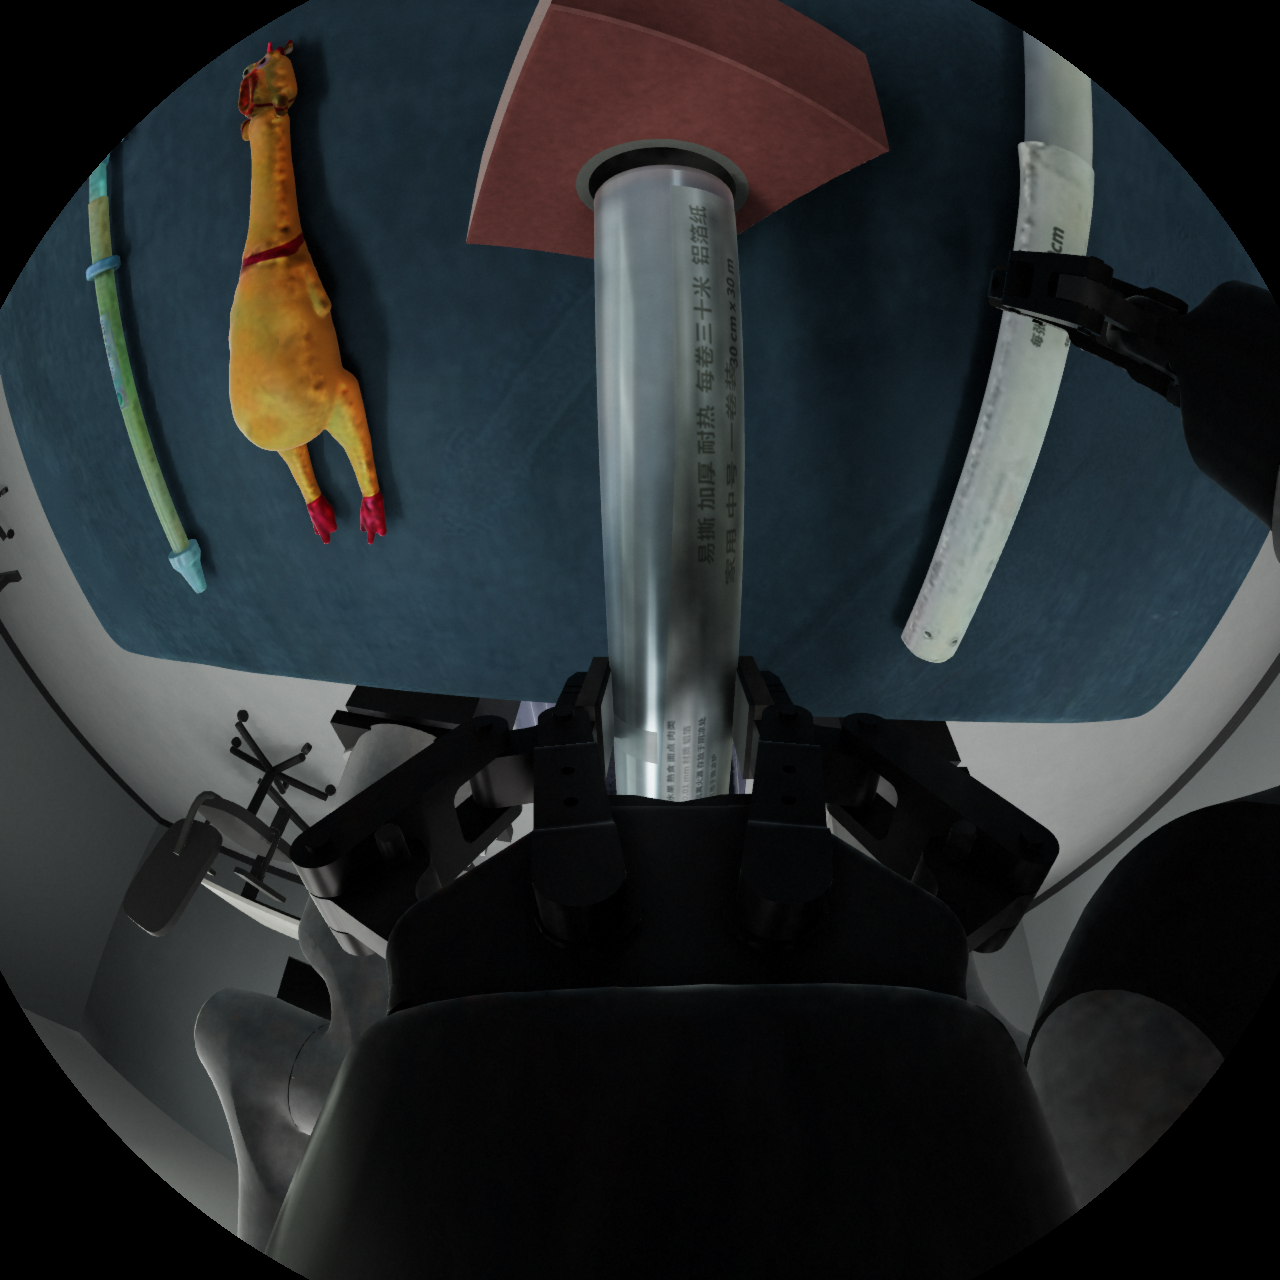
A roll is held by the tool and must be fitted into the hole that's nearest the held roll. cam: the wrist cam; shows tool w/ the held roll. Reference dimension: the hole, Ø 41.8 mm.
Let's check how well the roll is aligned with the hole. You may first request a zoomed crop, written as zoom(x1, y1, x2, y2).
zoom(330, 90, 950, 710)
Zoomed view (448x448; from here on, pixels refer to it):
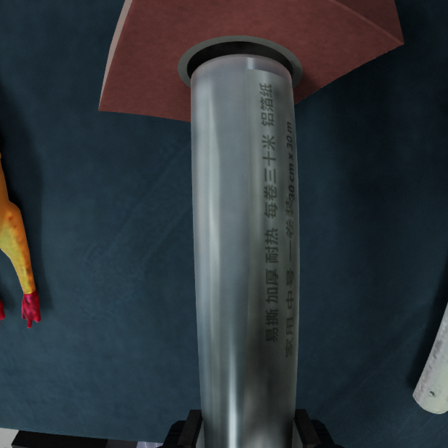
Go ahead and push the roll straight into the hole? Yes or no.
No. Tilt the roll's back end 4 degrees left and 6 degrees to the near side, pivoting on its leading end. Move the roll 2.6 mm to the far side. Then slide it straight in.
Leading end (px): [240, 75]
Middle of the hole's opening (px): [240, 72]
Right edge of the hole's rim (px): [293, 76]
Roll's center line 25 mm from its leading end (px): [243, 128]
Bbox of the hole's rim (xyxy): [186, 41, 293, 97]
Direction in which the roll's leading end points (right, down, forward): [-0.02, -0.94, -0.35]
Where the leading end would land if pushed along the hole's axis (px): [241, 68]
